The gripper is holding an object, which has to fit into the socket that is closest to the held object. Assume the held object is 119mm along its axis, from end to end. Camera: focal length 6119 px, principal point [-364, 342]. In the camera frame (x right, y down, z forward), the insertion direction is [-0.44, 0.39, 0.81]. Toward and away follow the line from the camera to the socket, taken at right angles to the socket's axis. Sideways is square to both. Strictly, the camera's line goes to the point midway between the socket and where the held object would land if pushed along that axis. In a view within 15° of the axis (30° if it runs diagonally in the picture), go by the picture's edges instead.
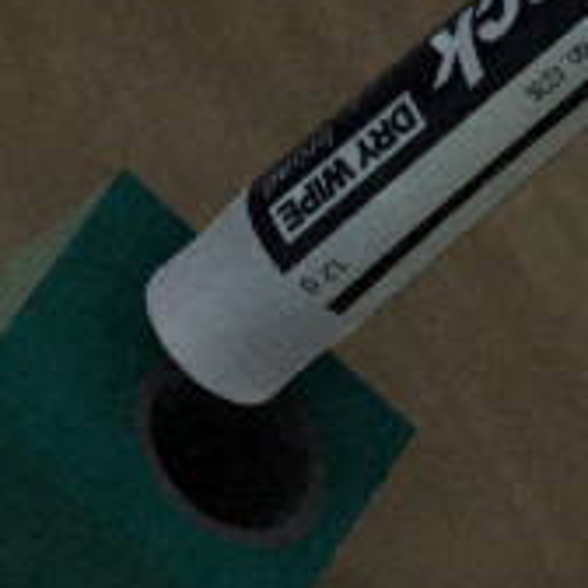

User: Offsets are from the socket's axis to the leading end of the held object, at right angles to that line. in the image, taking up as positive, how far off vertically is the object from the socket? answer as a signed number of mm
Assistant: +11.0 mm

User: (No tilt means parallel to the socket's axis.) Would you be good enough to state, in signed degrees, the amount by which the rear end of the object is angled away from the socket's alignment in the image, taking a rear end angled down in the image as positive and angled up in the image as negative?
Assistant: -3°

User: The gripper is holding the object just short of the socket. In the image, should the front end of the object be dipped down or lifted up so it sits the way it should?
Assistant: up

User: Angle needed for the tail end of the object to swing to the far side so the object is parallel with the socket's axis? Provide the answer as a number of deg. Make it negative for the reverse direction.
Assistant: -17
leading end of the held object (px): [209, 337]
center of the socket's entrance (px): [230, 447]
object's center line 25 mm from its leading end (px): [359, 208]
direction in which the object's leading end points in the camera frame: [-0.58, 0.55, 0.60]
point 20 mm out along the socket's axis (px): [326, 377]
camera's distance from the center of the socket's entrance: 67.3 cm
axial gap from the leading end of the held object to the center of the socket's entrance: 4.8 mm
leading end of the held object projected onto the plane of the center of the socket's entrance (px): [187, 354]
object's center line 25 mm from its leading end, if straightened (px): [330, 245]
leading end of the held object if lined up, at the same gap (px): [252, 431]
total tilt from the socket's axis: 17°
